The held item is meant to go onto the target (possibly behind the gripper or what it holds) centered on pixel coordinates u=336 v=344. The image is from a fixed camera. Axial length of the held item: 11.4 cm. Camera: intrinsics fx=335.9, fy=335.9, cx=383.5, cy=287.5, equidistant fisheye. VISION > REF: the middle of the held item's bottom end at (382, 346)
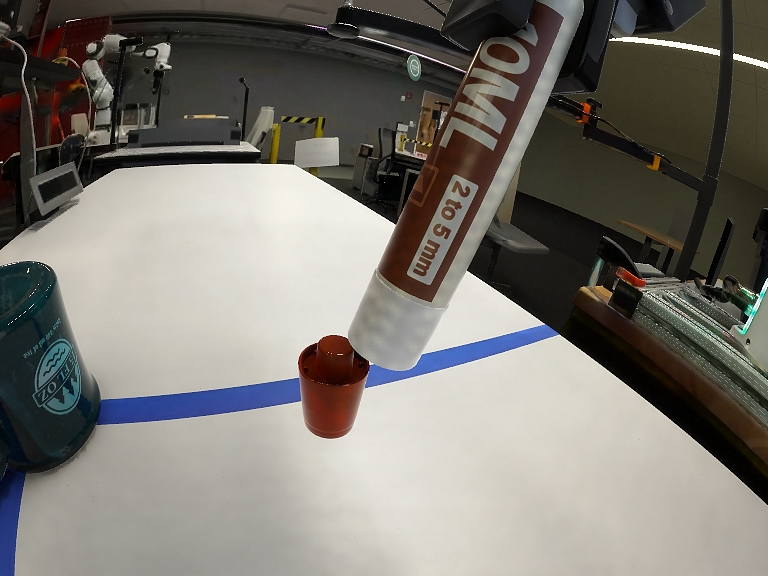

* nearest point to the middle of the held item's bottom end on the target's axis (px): (337, 332)
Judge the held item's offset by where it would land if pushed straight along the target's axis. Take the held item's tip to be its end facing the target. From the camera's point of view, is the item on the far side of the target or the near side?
The near side
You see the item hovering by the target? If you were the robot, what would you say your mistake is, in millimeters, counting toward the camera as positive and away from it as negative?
+2.6 mm
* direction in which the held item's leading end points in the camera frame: [-0.40, 0.85, 0.34]
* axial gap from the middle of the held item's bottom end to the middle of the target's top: 3.4 mm
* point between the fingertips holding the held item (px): (516, 59)
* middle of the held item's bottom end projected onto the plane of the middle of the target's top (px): (380, 357)
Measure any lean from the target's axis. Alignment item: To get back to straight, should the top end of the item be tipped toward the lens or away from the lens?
The top end should be tipped 4° toward the lens.
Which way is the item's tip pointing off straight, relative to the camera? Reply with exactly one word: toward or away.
toward
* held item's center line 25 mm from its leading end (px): (430, 250)
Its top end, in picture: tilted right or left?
right
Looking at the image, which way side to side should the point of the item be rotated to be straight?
Right
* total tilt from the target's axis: 15°
